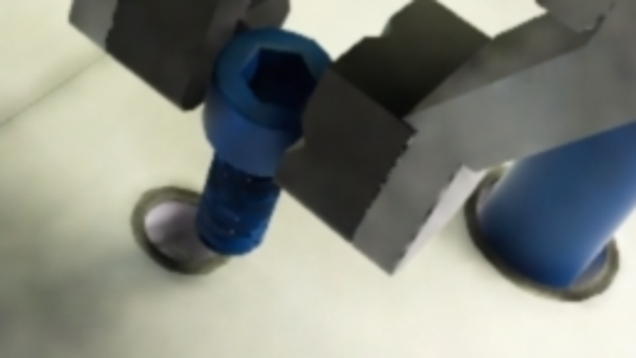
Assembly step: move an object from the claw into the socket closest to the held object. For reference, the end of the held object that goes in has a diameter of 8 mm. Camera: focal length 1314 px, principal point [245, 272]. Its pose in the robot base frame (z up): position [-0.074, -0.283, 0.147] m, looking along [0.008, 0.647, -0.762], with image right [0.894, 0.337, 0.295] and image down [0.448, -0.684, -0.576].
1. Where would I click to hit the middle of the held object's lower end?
[229, 228]
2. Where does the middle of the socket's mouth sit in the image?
[183, 229]
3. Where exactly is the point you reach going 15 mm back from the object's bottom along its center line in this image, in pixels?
[253, 154]
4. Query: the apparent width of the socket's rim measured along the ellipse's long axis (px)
80
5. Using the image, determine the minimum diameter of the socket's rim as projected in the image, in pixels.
60
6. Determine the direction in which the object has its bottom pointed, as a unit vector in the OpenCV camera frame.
[-0.18, 0.49, 0.85]
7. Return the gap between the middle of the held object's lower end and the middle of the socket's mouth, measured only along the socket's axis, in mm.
6
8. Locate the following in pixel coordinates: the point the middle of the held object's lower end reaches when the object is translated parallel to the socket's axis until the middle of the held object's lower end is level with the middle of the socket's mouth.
[214, 258]
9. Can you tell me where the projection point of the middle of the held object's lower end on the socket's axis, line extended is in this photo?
[196, 199]
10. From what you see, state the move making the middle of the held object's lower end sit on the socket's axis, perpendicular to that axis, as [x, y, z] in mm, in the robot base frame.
[-4.8, 1.8, 0.0]
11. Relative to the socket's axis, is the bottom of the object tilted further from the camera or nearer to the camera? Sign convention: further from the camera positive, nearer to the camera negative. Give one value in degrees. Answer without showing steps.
9
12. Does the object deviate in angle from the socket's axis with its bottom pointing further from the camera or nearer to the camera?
further
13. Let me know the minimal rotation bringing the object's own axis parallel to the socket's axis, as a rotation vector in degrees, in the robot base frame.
[-9, 4, 0]
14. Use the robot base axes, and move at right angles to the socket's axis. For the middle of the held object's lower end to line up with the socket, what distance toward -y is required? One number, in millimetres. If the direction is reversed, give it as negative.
-2
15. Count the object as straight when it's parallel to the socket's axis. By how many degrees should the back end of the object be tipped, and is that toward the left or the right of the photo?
4°, toward the right.
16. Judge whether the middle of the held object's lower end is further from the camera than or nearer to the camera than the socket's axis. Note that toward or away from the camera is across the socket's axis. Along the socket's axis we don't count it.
nearer
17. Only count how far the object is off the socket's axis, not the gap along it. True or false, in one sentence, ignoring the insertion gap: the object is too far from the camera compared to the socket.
False, it is not too far from the camera.
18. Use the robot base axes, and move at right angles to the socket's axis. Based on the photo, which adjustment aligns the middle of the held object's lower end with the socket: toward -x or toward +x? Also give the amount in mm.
5 mm -x
